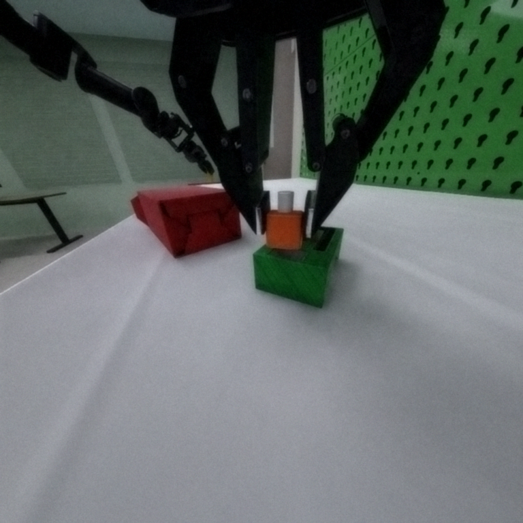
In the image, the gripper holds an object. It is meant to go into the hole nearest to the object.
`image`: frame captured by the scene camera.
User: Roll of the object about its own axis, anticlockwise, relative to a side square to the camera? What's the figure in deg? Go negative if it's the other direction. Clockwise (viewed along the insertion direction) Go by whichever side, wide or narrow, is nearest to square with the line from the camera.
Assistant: -8
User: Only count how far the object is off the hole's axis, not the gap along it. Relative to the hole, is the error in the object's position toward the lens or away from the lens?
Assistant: Toward the lens
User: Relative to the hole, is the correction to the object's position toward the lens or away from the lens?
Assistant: Away from the lens
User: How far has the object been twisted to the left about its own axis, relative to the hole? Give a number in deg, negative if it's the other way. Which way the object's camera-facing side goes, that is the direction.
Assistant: -14
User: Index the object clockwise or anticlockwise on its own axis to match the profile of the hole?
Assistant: clockwise
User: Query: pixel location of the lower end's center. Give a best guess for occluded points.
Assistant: (284, 245)
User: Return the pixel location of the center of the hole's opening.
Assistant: (288, 252)
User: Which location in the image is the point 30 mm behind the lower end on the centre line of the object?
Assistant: (285, 201)
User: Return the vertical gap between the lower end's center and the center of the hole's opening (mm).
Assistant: 9 mm
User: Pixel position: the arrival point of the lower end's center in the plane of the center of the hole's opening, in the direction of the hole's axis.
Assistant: (283, 256)
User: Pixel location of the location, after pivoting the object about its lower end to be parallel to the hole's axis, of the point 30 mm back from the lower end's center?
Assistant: (284, 202)
